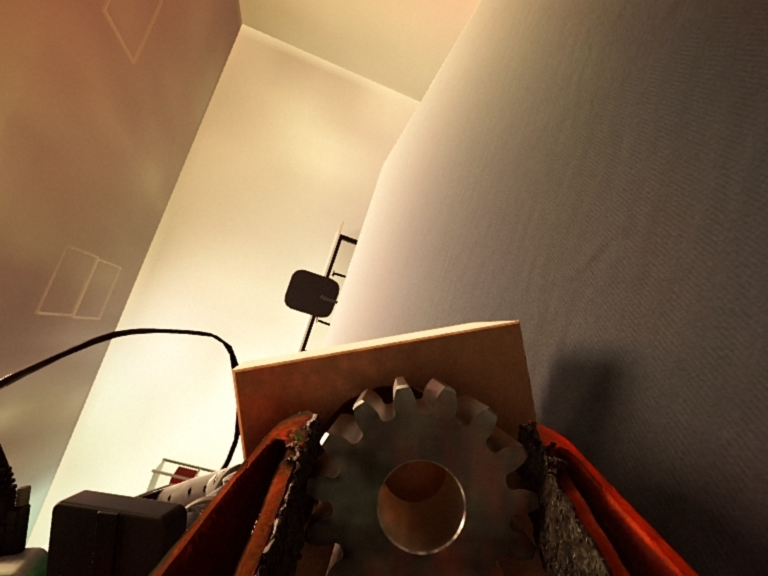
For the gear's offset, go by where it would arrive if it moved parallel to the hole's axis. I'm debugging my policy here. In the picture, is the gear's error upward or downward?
Upward

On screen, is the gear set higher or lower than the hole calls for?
higher

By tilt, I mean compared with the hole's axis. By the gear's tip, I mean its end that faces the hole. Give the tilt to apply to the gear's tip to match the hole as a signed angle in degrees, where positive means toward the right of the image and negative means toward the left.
-14.0°

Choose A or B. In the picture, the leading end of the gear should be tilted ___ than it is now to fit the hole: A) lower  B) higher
B

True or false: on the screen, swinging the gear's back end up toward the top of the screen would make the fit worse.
True

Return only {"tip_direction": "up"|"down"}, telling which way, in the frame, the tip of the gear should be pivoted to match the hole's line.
{"tip_direction": "up"}

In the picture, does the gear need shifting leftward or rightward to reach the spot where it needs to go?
It needs shifting leftward.

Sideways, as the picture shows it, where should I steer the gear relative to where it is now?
Further left

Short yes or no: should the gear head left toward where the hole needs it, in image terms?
Yes
